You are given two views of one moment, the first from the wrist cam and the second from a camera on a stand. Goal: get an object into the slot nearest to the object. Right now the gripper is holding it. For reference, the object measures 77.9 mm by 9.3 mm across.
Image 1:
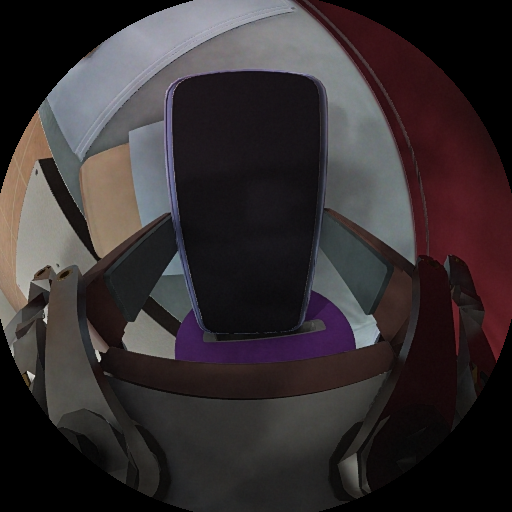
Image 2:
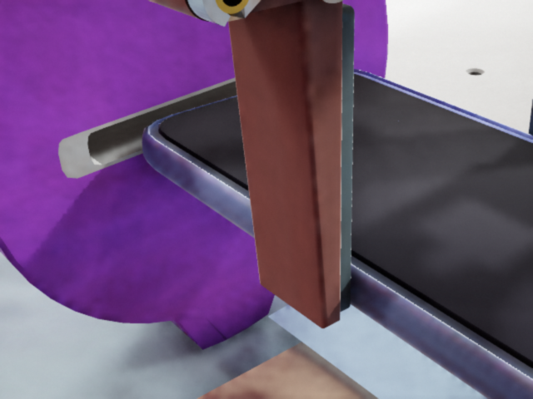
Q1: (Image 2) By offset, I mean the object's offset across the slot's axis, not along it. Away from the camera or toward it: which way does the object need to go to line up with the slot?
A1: toward

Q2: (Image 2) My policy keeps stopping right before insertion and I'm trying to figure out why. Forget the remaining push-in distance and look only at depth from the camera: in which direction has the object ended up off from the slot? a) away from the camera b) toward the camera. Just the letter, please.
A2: a

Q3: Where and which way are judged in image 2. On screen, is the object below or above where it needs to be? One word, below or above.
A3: above

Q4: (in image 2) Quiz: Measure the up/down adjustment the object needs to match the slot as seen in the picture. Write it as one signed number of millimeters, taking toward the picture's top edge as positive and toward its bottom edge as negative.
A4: -4.5 mm

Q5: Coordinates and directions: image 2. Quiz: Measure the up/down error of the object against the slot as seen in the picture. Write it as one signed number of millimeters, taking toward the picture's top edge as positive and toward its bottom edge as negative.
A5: +4.5 mm

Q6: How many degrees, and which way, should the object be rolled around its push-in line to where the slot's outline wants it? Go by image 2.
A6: 3.2° counterclockwise.
